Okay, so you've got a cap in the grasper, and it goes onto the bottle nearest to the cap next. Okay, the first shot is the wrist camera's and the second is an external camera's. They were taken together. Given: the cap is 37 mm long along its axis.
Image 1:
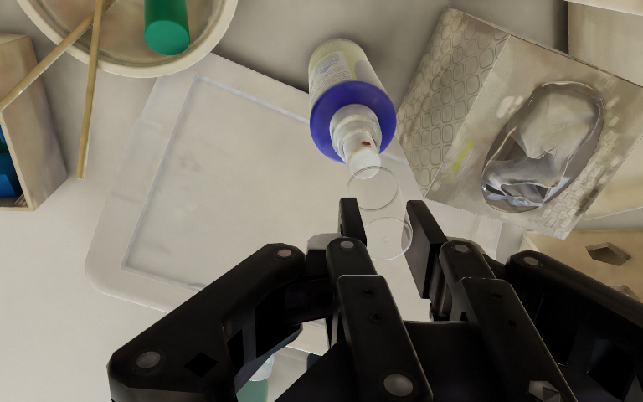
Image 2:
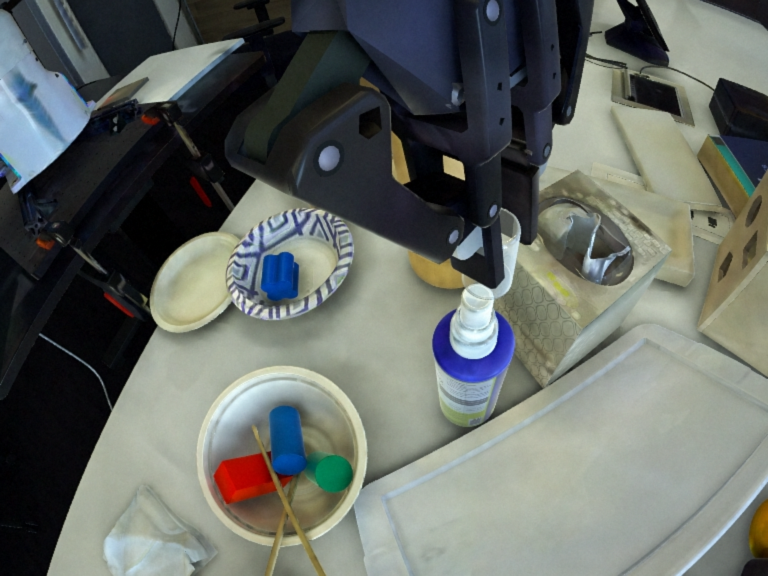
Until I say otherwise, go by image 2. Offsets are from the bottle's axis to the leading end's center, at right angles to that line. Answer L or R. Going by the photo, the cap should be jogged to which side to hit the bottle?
L

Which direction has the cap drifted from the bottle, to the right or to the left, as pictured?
It has drifted to the right.
